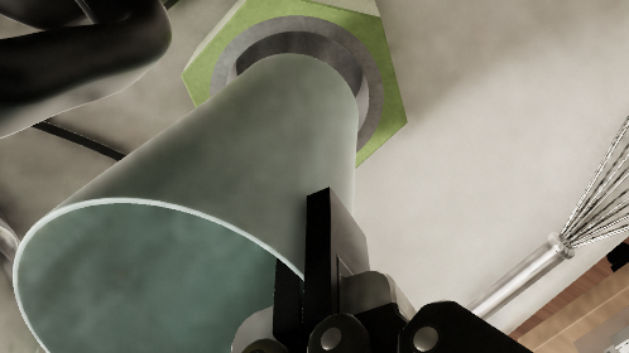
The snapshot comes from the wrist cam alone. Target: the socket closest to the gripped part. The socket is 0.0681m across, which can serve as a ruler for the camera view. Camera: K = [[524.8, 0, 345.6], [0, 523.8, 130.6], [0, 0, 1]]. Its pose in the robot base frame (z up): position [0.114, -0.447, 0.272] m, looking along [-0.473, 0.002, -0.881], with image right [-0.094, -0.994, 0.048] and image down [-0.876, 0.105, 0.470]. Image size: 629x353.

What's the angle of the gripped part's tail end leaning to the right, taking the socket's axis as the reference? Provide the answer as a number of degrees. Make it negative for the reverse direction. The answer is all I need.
-12
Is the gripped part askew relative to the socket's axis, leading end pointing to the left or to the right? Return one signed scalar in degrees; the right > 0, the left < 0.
12
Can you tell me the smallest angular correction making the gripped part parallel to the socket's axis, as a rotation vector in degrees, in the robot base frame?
[12, 1, 0]
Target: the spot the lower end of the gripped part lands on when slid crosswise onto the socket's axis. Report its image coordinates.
(297,108)
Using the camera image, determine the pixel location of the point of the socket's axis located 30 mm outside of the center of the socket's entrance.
(295,129)
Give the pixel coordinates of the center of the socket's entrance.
(297,100)
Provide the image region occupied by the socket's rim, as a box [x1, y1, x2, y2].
[226, 31, 368, 161]
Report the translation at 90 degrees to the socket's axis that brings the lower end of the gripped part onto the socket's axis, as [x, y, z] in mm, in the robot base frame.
[0.3, 0.2, 0.0]
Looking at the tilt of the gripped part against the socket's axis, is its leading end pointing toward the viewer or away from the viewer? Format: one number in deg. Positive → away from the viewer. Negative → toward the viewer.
-3
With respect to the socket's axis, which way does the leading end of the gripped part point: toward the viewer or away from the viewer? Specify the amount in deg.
3° toward
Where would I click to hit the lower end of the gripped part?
(297,109)
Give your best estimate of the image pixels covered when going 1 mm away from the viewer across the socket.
1.9
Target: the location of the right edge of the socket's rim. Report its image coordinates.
(368,106)
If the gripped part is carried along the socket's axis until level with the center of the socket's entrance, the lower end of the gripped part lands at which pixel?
(298,100)
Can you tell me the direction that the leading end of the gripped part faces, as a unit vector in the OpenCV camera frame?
[0.16, -0.49, 0.85]
